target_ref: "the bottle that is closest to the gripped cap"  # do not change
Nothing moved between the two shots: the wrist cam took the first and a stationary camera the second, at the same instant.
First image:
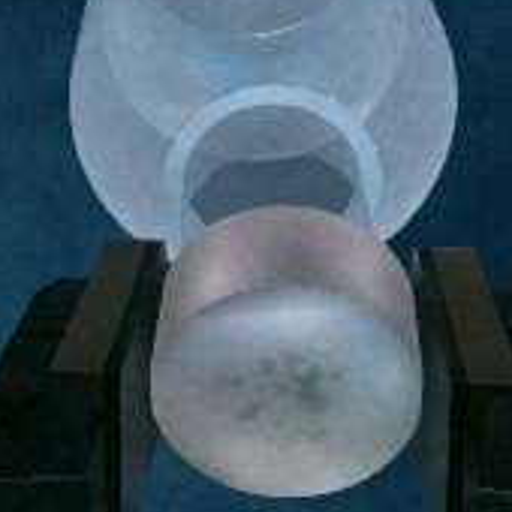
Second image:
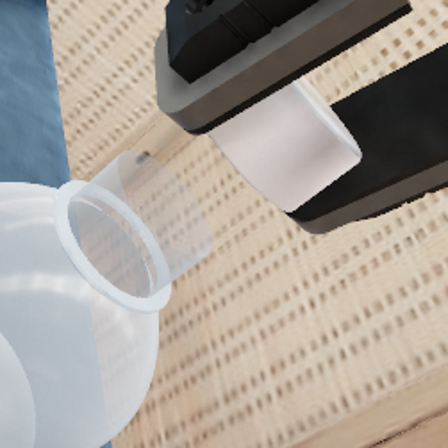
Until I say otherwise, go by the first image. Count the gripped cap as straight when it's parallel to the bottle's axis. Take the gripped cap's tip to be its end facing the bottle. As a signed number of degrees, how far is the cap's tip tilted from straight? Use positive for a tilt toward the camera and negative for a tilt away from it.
+3°

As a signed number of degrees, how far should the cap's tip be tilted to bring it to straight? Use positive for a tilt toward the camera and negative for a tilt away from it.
-3°

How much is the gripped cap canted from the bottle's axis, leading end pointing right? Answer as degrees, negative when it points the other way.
4
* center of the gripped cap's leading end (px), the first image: (287, 311)
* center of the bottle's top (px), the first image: (271, 185)
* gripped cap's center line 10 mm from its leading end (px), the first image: (286, 367)
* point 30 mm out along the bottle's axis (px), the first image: (283, 307)
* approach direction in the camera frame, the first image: [-0.02, -0.36, 0.93]
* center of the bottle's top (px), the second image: (116, 242)
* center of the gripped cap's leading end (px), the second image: (237, 144)
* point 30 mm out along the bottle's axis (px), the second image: (231, 148)
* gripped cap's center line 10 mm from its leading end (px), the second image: (283, 107)
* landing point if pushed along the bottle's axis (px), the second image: (115, 244)
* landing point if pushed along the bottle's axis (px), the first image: (273, 181)

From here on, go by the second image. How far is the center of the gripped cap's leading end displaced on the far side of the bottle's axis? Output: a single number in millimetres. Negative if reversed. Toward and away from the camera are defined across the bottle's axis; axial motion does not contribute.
-0.6

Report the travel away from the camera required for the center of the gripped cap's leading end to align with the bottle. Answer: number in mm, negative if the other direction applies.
0.6
